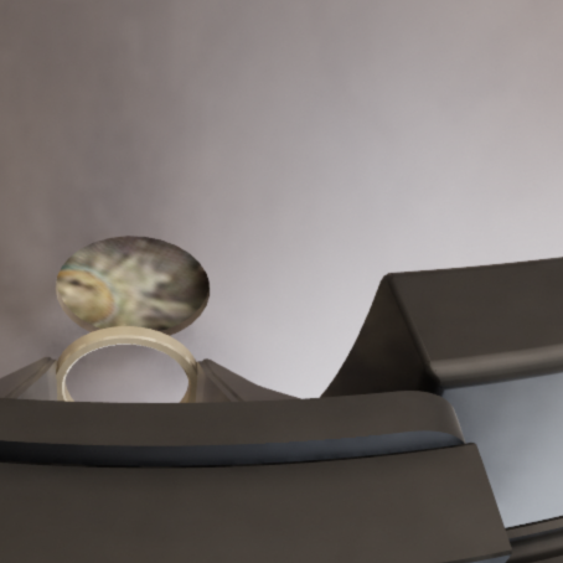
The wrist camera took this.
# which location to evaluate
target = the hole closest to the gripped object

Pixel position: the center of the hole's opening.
(132, 292)
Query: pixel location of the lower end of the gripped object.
(126, 380)
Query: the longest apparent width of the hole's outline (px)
154 px
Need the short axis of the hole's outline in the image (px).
105 px
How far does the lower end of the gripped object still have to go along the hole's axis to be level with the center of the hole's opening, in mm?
7.1 mm
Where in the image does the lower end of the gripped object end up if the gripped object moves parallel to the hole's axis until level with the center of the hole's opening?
(127, 355)
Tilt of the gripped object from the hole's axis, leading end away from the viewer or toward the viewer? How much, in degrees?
Away, 9°
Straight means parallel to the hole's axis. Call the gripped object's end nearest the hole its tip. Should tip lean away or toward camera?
toward
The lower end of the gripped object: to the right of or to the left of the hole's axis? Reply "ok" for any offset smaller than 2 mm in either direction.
ok
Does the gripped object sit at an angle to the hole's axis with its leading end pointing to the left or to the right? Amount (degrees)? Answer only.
Left, 1°
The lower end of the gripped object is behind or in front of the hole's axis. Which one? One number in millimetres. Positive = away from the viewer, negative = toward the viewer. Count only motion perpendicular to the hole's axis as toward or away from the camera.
19.8
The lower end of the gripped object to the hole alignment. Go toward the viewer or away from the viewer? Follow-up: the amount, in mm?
Toward, 19.8 mm
